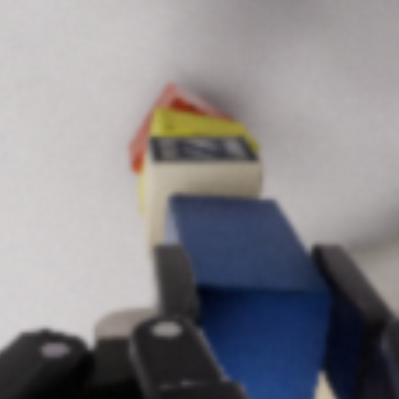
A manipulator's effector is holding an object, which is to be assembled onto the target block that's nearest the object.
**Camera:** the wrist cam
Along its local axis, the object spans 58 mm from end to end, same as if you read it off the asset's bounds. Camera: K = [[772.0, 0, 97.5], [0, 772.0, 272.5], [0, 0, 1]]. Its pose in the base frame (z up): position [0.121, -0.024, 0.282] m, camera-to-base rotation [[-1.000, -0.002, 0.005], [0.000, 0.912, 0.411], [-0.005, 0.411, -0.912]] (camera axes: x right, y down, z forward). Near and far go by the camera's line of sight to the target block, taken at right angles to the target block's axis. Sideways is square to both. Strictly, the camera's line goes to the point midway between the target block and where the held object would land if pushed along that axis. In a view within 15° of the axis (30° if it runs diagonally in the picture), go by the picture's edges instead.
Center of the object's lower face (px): [216, 246]
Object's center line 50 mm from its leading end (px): [247, 335]
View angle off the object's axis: 23.7°
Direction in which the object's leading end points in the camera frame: [0.01, -0.41, 0.91]
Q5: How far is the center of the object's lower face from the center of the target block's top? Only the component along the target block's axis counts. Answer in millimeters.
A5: Can't tell exactly at this size: about 0 to 6 mm. A closer look would help.
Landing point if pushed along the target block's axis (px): [215, 244]
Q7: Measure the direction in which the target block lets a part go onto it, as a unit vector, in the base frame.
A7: [0.00, 0.00, -1.00]
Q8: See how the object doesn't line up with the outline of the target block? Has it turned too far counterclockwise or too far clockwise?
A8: clockwise
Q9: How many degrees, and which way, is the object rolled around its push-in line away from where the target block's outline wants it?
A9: 3.5° clockwise.
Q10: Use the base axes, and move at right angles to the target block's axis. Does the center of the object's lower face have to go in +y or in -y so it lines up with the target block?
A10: -y
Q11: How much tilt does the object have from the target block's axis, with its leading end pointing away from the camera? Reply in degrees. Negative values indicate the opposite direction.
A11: 0.1
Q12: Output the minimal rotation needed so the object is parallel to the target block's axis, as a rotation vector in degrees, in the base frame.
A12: [0, 0, 0]
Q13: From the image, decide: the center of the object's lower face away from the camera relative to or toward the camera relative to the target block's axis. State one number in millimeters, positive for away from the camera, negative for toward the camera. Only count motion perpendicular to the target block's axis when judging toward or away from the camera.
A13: 9.0
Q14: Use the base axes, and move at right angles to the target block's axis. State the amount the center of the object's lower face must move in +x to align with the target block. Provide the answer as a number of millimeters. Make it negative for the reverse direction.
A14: 3.4
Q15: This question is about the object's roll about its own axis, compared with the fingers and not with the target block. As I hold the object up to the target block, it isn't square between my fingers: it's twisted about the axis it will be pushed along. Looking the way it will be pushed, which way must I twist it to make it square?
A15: Counterclockwise
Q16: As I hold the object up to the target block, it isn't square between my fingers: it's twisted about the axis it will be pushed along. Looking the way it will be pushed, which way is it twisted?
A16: Clockwise
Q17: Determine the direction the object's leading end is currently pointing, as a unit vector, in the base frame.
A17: [0.00, 0.00, -1.00]
